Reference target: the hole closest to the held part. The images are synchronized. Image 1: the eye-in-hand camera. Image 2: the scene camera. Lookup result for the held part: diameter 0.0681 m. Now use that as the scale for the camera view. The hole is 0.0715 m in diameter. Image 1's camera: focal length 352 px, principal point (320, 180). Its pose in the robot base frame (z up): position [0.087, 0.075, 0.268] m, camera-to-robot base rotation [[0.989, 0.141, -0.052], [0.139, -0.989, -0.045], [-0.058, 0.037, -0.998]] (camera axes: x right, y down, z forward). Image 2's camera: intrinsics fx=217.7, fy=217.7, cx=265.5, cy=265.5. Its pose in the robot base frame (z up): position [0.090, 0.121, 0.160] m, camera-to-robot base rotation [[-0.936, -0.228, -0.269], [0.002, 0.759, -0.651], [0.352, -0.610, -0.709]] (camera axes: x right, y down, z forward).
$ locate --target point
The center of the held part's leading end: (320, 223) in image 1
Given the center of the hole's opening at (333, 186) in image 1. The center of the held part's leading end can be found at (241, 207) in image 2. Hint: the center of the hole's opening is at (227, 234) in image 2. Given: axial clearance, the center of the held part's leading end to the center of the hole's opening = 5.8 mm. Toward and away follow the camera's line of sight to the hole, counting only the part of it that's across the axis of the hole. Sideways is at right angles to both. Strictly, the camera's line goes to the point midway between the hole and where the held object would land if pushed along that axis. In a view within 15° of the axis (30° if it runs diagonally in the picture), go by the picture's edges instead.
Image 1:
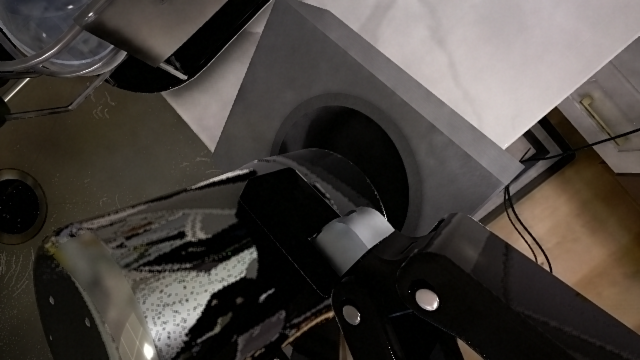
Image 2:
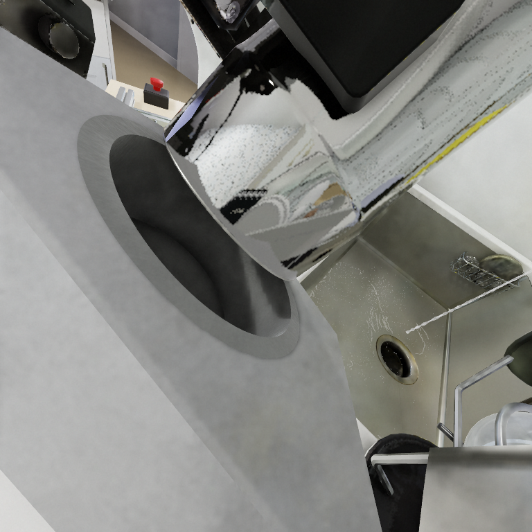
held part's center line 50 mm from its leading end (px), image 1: (232, 266)
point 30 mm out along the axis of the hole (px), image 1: (288, 202)
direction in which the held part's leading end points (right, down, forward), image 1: [0.59, -0.20, 0.78]
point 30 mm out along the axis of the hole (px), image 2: (303, 173)
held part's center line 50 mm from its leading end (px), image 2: (357, 107)
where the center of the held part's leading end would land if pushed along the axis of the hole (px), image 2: (230, 217)
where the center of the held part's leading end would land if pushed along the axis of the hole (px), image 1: (327, 219)
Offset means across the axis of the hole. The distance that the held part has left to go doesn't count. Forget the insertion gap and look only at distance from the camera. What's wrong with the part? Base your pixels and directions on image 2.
Too far from the camera.
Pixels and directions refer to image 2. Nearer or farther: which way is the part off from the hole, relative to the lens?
Farther
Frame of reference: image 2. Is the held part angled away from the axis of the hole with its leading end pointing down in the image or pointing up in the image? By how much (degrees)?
down, 1.2°
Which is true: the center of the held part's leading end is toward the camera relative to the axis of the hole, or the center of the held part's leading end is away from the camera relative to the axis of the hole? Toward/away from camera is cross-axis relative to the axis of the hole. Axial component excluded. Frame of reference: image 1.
away
